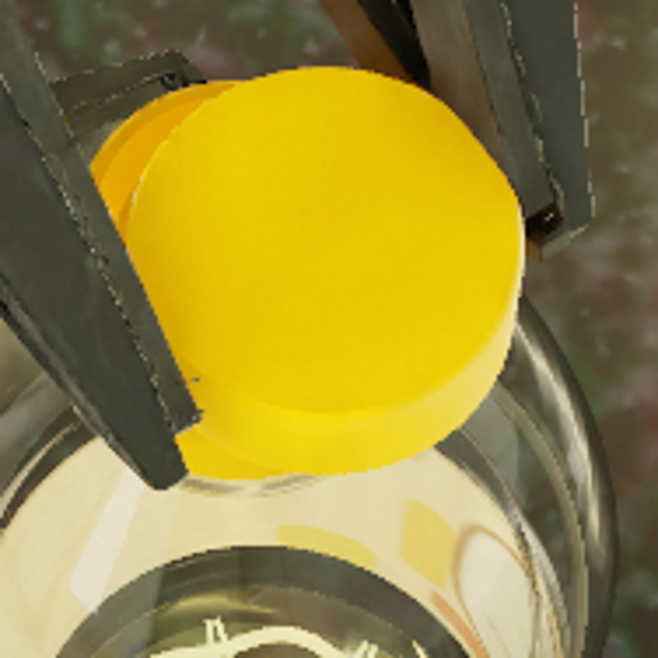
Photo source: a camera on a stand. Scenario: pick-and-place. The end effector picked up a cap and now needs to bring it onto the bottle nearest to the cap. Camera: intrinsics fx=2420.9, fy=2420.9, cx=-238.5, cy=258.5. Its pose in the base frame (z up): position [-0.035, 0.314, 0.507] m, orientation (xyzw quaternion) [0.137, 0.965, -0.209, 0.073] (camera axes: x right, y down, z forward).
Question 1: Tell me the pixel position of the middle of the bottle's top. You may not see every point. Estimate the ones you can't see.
x=231, y=215
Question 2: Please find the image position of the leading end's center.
x=320, y=298
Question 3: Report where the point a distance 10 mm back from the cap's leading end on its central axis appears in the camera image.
x=321, y=248
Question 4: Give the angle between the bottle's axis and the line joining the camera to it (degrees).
24 deg
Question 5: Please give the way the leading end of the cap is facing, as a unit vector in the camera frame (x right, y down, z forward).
[0.20, 0.39, 0.90]
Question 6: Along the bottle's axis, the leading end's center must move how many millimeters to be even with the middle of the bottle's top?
2 mm
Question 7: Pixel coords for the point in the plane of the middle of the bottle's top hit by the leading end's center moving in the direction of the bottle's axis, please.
x=320, y=308
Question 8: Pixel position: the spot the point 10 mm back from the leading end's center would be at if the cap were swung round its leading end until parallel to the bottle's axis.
x=322, y=249
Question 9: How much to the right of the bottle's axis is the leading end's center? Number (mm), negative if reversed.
+7
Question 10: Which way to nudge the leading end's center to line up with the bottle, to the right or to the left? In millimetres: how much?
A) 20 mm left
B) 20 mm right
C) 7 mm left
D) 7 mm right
C
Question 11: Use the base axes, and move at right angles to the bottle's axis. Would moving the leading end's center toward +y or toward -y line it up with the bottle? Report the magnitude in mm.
-y, 10 mm
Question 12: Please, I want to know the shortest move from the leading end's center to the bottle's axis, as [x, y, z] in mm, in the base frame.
[4.0, -9.9, 0.0]
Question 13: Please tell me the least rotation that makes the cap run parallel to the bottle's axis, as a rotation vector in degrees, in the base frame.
[-1, 0, 0]
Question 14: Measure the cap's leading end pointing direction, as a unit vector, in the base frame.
[0.00, 0.01, -1.00]
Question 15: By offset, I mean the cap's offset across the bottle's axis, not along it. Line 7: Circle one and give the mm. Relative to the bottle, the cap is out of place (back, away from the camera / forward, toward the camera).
Forward, toward the camera, 8 mm
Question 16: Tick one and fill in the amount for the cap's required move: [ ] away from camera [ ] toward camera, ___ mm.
Away from camera, 8 mm
